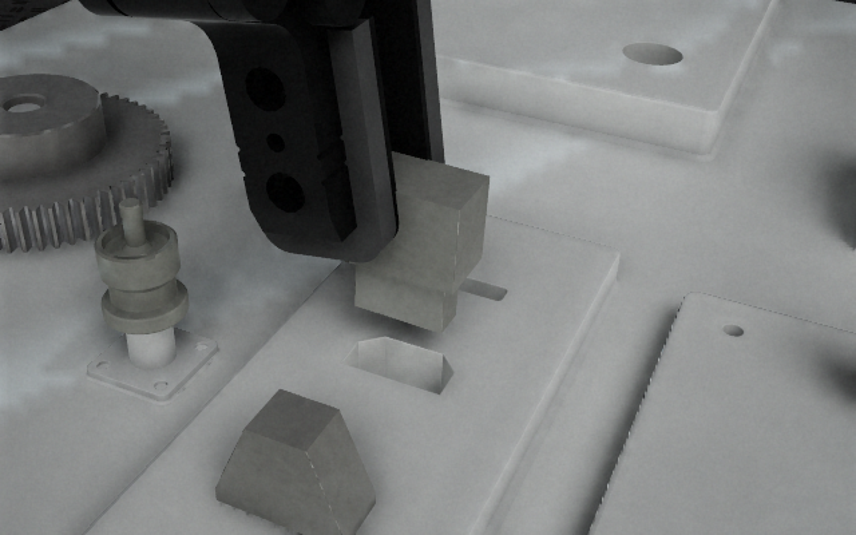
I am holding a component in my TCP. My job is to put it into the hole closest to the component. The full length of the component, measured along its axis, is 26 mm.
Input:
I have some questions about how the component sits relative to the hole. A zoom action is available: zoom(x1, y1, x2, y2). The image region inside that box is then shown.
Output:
zoom(250, 210, 570, 530)
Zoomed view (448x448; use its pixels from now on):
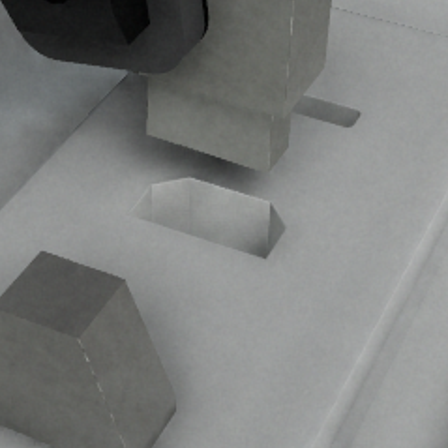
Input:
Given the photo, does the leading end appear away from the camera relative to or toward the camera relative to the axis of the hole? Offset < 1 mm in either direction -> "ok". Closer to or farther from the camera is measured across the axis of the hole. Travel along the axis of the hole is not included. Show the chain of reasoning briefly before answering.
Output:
Leading end at (220, 136), hole at (213, 211)
Gap along the axis ≈ 8.8 mm
Pushed straight in, it lands at (218, 192)
Its miss has a component of 20.0 px away from the camera
Scale that way ≈ 4.99 px/mm
Offset = 20.0 / 4.99 = 4.0 mm
So: Away
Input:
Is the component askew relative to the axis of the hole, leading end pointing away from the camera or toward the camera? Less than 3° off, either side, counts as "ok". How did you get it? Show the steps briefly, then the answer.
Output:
Leading end at (220, 136)
10 mm back along its center line: (224, 68)
If it were straight, that would be at (223, 68)
The difference has a component of 0.1 px away from the camera
At about 4.59 px/mm, that's 0.1 / 4.59 = 0.0 mm
Its upper end leans asin(0.0 / 10) = 0° that way
So: ok
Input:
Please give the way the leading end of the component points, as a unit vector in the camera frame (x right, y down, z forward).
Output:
[-0.06, 0.83, 0.55]
